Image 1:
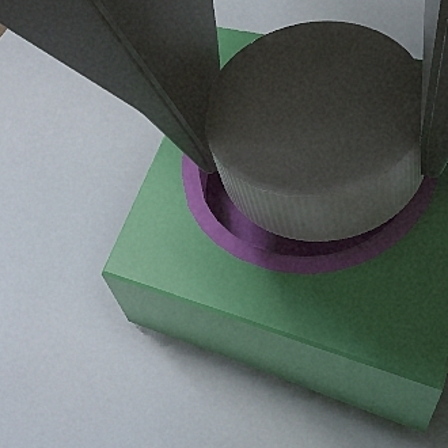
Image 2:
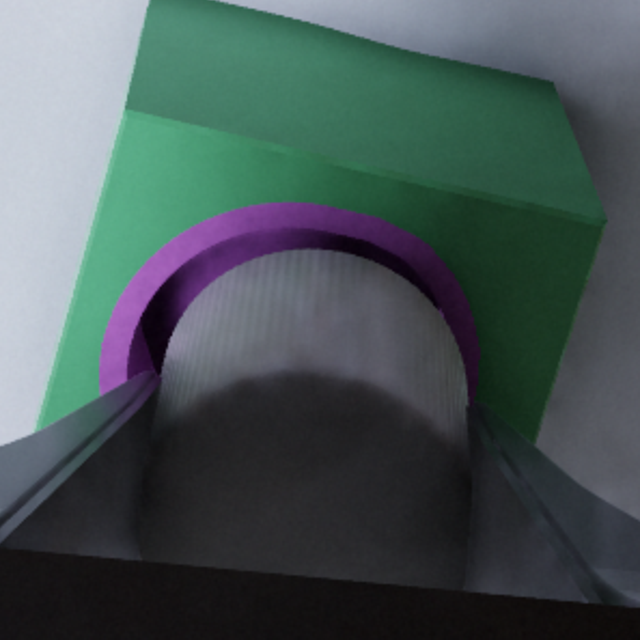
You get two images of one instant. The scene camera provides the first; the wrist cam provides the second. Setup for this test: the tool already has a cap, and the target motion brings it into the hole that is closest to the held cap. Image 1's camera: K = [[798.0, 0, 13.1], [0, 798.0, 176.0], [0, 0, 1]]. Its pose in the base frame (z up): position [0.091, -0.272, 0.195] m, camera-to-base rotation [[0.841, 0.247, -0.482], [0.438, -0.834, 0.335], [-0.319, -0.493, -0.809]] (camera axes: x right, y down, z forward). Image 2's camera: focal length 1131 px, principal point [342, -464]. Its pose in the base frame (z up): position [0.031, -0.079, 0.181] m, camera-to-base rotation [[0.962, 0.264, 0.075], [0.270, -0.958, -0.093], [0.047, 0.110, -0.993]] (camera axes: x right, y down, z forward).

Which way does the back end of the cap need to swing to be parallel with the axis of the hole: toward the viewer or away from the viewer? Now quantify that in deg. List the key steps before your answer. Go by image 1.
Leading end at [323, 158]
10 mm back along its center line: [318, 130]
If it were straight, that would be at [323, 130]
The difference has a component of 0.3 px away from the viewer
At about 4.67 px/mm, that's 0.3 / 4.67 = 0.1 mm
Its back end leans asin(0.1 / 10) = 1° that way, so its leading end points toward the viewer
=> 1° toward

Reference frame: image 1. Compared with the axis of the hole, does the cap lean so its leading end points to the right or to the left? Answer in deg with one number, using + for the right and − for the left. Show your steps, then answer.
Leading end at [323, 158]
10 mm back along its center line: [318, 130]
If it were straight, that would be at [323, 130]
The difference has a component of 4.8 px to the left
At about 5.94 px/mm, that's 4.8 / 5.94 = 0.8 mm
Its back end leans asin(0.8 / 10) = 5° that way, so its leading end points to the right
=> 5
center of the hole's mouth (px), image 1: [303, 161]
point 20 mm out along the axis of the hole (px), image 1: [300, 102]
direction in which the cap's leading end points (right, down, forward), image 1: [0.39, 0.50, 0.78]
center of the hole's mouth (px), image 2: [290, 375]
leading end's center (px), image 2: [320, 389]
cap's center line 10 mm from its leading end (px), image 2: [315, 465]
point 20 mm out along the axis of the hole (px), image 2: [291, 536]
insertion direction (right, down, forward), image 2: [-0.05, -0.11, 0.99]
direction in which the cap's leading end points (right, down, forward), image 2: [0.03, -0.11, 0.99]
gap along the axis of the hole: 1.7 mm
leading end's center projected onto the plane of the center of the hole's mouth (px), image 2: [320, 377]
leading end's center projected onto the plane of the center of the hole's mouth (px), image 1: [323, 162]
